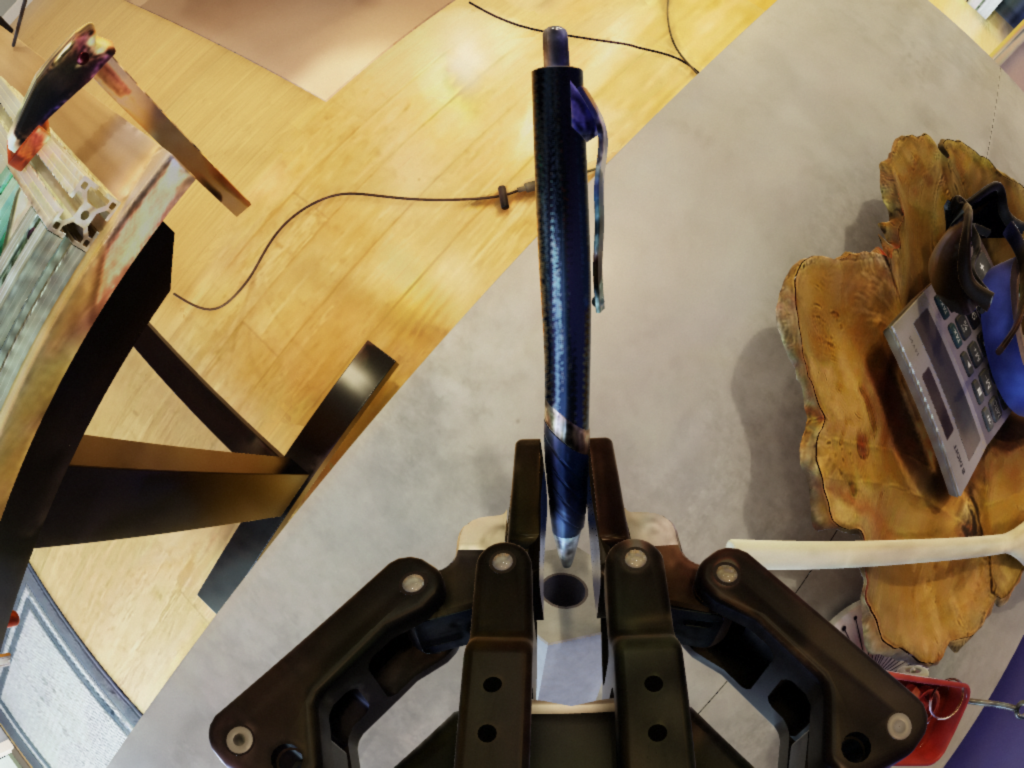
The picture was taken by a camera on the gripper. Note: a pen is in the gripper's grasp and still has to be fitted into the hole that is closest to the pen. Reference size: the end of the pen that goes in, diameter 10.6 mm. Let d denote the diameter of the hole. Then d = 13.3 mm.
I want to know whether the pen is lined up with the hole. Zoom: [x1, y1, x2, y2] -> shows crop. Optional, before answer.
[470, 450, 650, 630]
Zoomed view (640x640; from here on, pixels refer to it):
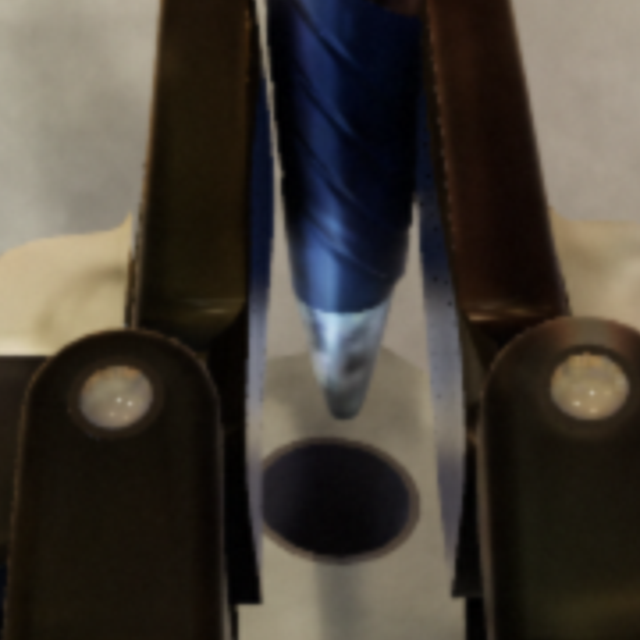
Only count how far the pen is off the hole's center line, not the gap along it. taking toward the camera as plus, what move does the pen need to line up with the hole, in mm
+7 mm
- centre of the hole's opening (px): (333, 498)
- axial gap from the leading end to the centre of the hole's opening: 4 mm
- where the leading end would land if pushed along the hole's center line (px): (338, 441)
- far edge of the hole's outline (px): (342, 444)
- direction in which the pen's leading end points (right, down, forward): [0.05, 0.91, 0.41]
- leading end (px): (344, 408)
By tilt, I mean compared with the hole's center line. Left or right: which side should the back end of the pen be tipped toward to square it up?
Right
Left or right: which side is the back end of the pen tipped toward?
Left
